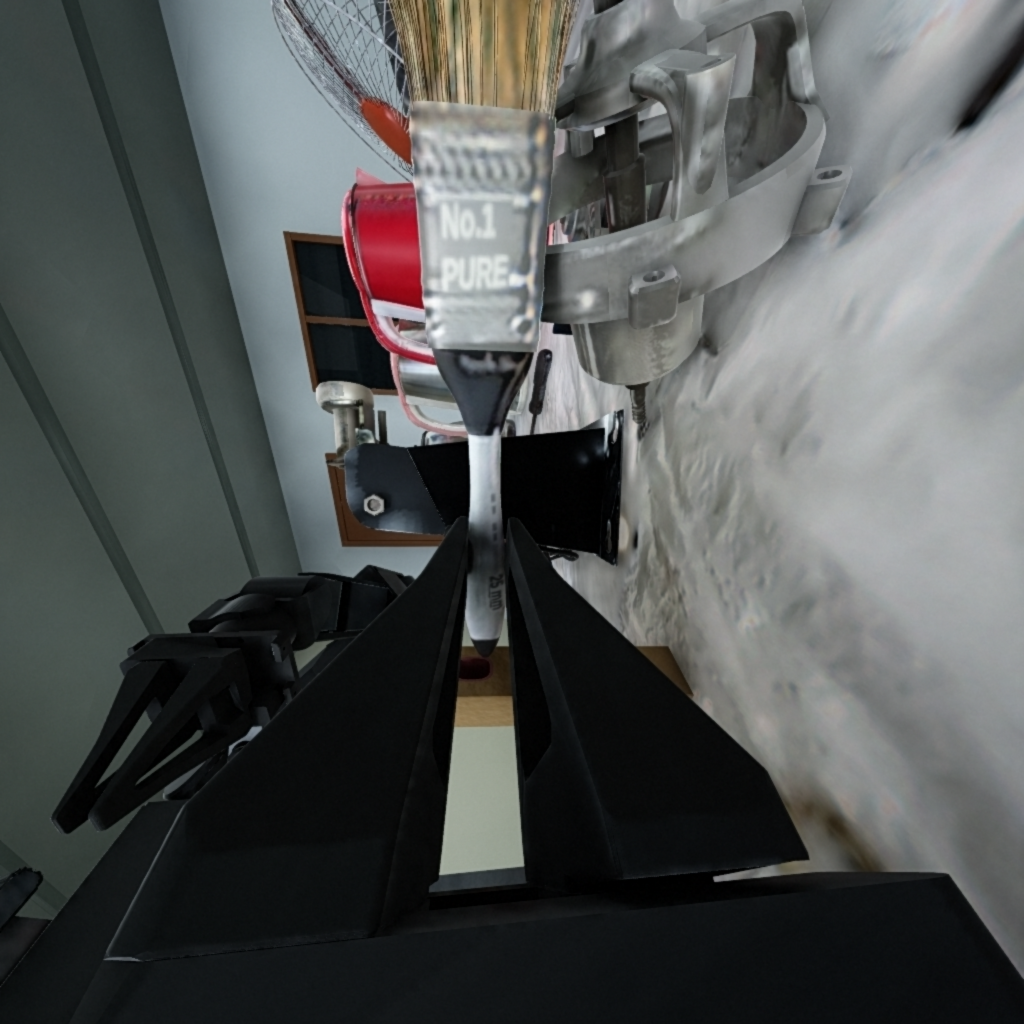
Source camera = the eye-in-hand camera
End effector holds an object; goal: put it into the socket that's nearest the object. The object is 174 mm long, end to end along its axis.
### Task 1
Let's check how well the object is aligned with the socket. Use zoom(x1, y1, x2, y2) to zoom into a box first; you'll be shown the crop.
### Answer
zoom(410, 540, 560, 690)
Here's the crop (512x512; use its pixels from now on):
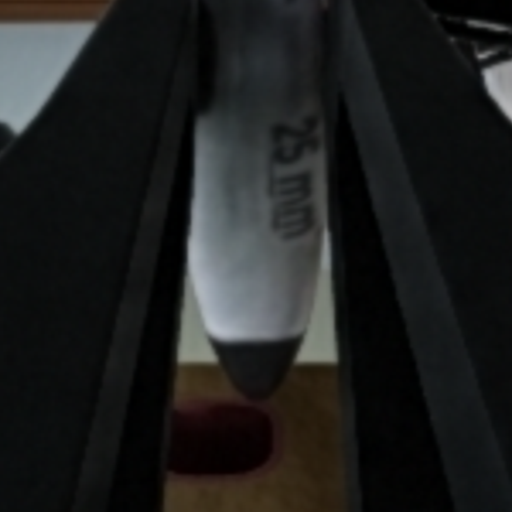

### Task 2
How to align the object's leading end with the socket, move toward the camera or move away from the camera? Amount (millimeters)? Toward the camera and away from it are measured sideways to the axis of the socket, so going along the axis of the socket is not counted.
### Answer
4 mm toward

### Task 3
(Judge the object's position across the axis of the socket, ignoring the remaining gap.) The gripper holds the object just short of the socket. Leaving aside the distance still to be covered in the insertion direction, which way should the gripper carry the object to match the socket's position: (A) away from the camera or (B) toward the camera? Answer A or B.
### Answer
B

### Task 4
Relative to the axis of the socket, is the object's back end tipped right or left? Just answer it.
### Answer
left

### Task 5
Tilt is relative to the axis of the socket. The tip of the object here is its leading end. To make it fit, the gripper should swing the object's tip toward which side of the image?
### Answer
Left

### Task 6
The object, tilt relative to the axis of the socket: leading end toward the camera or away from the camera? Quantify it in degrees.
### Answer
0°

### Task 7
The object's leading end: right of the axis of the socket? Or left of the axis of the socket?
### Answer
right

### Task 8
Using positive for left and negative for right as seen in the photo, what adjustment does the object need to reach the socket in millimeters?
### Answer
+5 mm

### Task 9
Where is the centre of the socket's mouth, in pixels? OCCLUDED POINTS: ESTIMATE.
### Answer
(214, 438)

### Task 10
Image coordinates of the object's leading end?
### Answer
(258, 389)

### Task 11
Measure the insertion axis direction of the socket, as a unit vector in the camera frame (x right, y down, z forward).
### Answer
[-0.06, 0.86, 0.51]

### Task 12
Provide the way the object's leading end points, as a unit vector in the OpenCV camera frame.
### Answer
[-0.02, 0.86, 0.51]

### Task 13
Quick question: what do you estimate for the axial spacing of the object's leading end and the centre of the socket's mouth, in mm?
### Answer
4

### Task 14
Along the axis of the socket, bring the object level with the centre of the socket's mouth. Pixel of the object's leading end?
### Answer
(257, 408)
